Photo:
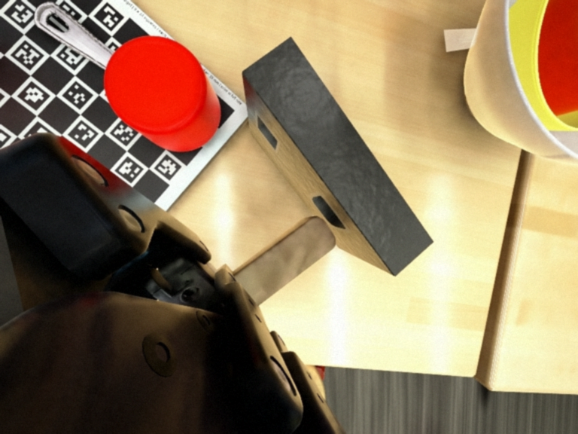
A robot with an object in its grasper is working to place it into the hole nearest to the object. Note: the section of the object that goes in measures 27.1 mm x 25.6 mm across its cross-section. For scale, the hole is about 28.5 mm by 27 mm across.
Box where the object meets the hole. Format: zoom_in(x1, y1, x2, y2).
zoom_in(230, 180, 370, 320)
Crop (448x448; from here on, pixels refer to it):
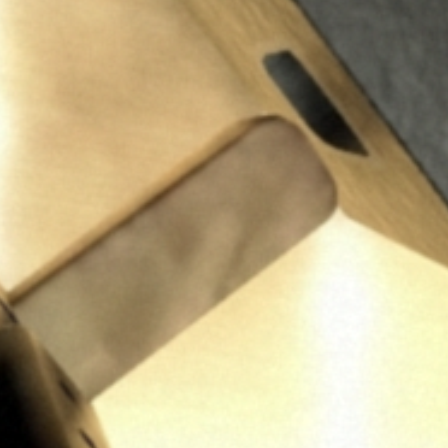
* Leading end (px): (291, 152)
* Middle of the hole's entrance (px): (309, 103)
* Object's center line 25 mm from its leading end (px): (205, 222)
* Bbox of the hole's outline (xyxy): [262, 50, 368, 156]
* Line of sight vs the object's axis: 67°
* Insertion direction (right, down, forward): [0.77, -0.63, 0.08]
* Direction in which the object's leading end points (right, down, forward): [0.76, -0.57, 0.31]
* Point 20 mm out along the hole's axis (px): (237, 162)
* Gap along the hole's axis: 9 mm
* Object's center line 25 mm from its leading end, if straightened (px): (203, 225)
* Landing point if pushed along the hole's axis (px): (321, 126)
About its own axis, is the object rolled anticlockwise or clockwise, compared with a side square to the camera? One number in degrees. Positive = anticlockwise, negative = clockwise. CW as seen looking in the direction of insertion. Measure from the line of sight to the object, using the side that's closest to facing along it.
-18
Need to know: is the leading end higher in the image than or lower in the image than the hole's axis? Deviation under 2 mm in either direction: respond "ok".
Lower
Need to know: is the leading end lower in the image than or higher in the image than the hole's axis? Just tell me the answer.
Lower
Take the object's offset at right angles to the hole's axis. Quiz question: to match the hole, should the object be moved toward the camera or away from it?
Toward it
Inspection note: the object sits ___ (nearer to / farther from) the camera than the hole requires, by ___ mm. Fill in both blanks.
Farther from, 6 mm
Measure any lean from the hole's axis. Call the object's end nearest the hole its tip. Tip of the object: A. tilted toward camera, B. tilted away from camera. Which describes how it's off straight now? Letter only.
B
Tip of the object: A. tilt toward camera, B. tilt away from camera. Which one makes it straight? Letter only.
A
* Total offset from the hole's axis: 8 mm
